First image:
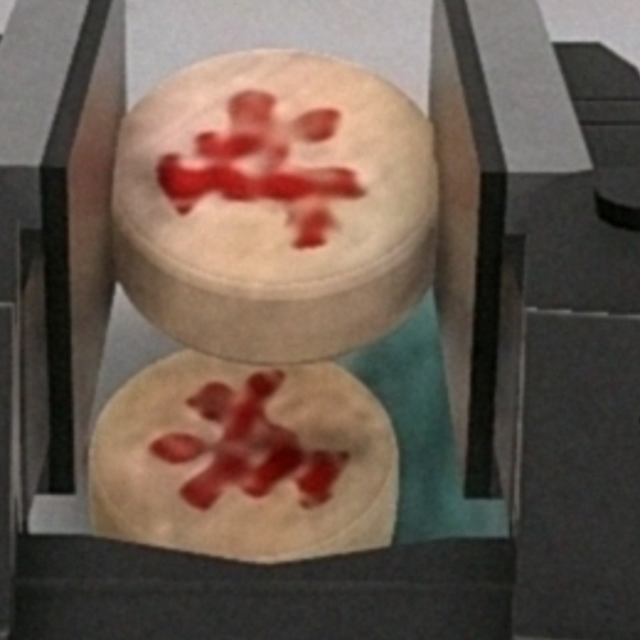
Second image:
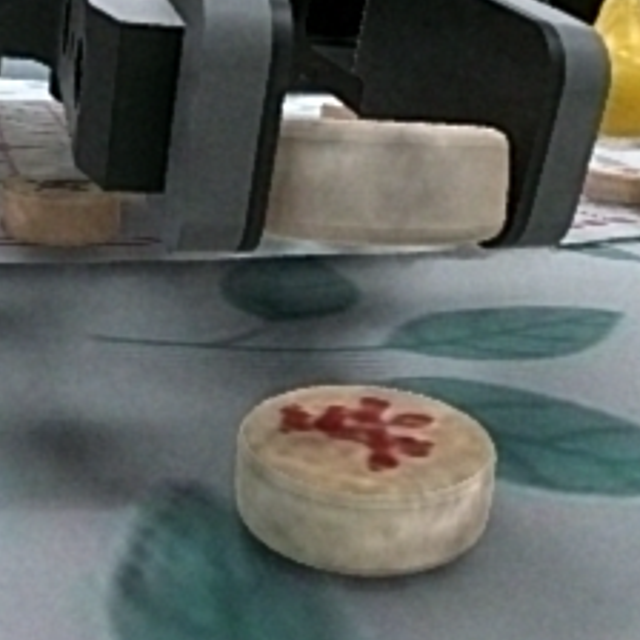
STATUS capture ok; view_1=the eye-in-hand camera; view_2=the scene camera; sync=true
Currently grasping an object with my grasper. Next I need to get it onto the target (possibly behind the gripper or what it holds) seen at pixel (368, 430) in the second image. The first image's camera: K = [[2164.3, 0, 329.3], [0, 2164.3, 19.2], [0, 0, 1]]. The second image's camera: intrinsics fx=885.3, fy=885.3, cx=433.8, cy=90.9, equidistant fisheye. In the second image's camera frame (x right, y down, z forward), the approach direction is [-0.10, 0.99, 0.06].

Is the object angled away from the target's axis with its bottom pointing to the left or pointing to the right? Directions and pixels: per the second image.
Right
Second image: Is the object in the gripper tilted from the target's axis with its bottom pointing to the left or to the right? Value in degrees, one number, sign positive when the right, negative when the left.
2.8
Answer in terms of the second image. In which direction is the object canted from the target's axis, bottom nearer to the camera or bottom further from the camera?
Nearer
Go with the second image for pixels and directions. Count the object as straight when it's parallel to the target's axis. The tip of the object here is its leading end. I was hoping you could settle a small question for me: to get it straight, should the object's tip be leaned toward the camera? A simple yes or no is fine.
No
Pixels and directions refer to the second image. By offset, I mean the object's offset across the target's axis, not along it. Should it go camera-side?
No.
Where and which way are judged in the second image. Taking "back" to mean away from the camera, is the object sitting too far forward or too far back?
too far forward
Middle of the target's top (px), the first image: (243,439)
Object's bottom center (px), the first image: (275,246)
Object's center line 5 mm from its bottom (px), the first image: (276,199)
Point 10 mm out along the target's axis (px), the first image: (244,346)
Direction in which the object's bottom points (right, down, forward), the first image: [-0.02, 0.75, 0.66]
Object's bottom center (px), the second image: (364,230)
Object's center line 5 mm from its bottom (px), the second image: (366,174)
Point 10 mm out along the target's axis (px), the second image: (377,333)
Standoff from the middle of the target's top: 20 mm
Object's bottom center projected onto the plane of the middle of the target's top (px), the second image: (346,433)
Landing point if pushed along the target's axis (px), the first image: (272,439)
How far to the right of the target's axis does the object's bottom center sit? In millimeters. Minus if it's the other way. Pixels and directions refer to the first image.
2
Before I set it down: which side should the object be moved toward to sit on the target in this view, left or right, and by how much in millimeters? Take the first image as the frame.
Left, 2 millimeters
